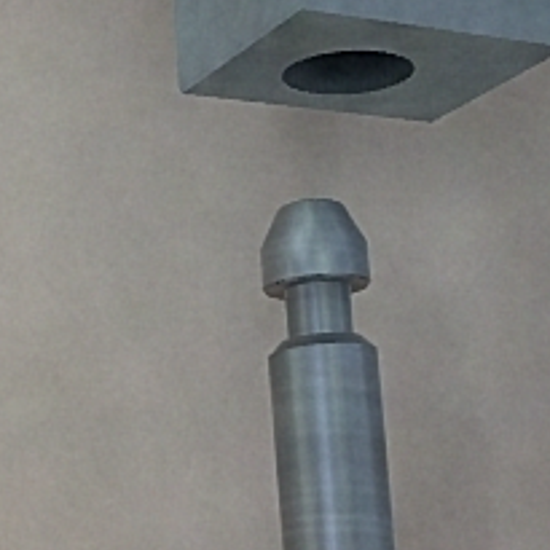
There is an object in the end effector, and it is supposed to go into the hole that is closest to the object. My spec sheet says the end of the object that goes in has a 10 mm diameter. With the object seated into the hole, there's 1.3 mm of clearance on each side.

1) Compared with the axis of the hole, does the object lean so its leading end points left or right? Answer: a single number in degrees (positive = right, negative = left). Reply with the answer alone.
-1
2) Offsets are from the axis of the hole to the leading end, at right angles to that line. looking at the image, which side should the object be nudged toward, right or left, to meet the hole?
right
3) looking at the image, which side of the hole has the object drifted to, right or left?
left
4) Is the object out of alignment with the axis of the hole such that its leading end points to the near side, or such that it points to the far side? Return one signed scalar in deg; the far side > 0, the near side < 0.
-1
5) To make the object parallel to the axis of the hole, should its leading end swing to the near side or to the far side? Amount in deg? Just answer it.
Far side, 1°
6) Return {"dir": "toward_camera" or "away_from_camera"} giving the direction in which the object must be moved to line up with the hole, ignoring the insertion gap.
{"dir": "away_from_camera"}
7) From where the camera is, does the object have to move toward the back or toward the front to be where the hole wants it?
back
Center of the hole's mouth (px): (348, 73)
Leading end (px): (310, 206)
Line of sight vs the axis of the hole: 71°
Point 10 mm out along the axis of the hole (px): (355, 174)
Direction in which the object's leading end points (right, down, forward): [-0.09, -0.97, 0.23]
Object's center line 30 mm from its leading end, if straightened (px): (331, 534)
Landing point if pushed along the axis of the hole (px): (301, 69)
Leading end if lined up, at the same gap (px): (357, 208)
